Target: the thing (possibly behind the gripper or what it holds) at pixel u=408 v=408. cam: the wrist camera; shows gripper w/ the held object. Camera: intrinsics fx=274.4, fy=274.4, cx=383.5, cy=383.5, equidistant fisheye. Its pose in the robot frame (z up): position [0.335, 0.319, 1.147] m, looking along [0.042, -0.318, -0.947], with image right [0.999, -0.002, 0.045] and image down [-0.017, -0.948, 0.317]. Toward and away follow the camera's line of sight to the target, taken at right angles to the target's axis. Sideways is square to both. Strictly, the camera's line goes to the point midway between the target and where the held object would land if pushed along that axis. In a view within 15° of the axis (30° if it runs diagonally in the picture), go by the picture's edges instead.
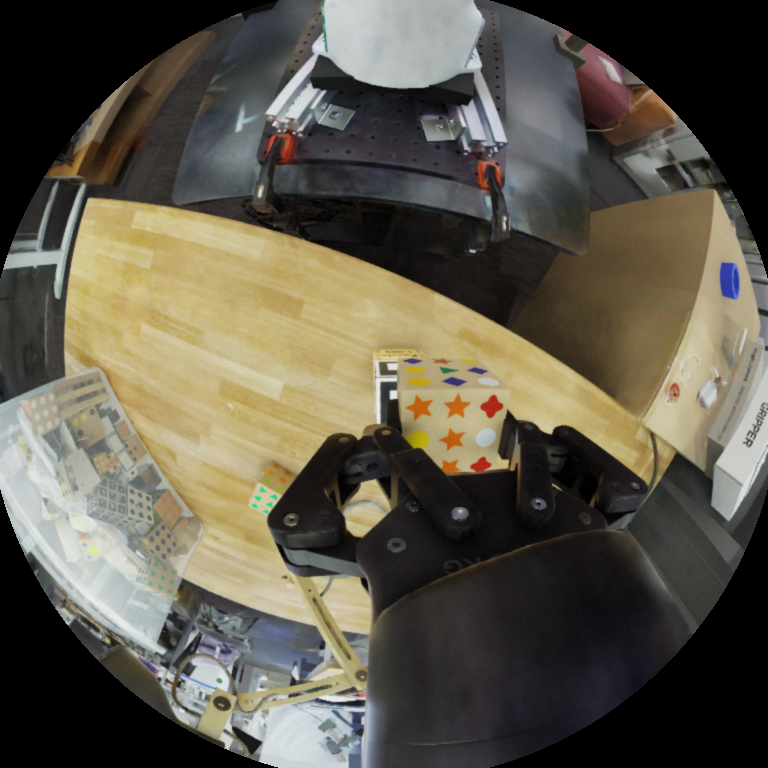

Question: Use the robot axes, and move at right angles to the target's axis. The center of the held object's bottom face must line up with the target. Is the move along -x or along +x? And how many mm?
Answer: -x, 15.2 mm
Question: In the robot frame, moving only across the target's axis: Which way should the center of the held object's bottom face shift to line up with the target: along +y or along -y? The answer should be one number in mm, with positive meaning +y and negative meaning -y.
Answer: -22.3
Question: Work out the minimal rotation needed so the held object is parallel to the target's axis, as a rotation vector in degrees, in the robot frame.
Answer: [-2, 4, 0]
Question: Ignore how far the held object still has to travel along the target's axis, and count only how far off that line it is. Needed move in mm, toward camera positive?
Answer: -13.8 mm
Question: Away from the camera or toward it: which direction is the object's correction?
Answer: Away from the camera.
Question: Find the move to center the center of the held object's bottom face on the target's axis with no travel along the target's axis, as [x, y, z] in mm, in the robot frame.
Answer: [-15.2, -22.3, 0.0]
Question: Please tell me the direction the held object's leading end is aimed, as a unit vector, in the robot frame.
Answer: [0.07, 0.03, -1.00]
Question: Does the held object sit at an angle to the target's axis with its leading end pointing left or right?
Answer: Right
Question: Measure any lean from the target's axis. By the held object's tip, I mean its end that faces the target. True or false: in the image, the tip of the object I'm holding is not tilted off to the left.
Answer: True
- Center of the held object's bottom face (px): (436, 396)
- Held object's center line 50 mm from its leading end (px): (450, 432)
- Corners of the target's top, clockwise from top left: (375, 377), (443, 376), (438, 435), (376, 438)
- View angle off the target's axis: 25 degrees
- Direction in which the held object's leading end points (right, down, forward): [0.02, -0.35, 0.94]
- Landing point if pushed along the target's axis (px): (427, 382)
